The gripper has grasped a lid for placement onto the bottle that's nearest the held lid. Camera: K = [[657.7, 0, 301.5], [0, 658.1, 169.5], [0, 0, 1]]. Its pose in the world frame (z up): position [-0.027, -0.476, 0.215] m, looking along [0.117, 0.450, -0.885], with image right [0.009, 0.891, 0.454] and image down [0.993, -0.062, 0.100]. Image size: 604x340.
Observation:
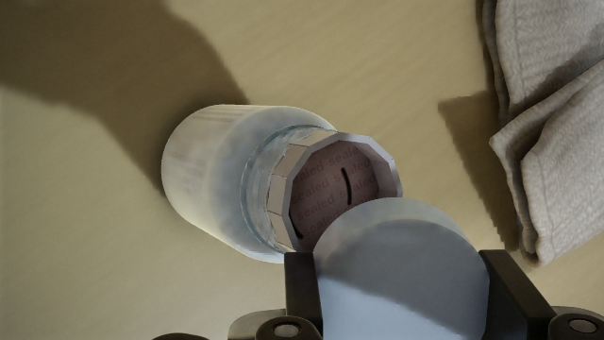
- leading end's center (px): (391, 276)
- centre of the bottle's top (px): (345, 202)
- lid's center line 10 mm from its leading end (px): (397, 293)
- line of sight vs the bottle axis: 32 deg
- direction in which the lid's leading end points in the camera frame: [-0.02, -0.27, 0.96]
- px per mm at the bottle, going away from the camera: 3.1
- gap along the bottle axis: 11.2 mm
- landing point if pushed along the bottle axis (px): (368, 266)
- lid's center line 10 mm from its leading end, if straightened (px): (414, 286)
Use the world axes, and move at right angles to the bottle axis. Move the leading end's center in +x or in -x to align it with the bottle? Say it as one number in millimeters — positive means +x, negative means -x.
-18.8
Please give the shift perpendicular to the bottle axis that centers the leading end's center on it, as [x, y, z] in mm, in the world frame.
[-18.8, -7.4, 0.0]
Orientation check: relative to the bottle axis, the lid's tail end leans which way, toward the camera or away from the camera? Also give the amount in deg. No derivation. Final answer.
toward, 21 deg
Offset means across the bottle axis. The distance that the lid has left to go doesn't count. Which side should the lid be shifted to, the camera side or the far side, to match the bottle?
The camera side, 14.1 mm.
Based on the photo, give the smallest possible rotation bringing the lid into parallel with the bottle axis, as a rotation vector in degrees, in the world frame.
[-25, -9, 0]
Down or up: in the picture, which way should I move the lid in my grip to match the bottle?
up
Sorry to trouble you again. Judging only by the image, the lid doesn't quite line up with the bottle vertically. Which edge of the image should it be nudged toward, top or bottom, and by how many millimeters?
Top, 14.5 mm
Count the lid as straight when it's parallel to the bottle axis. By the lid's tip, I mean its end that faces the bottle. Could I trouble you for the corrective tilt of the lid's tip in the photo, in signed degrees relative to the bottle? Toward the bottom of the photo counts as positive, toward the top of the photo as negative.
+18°
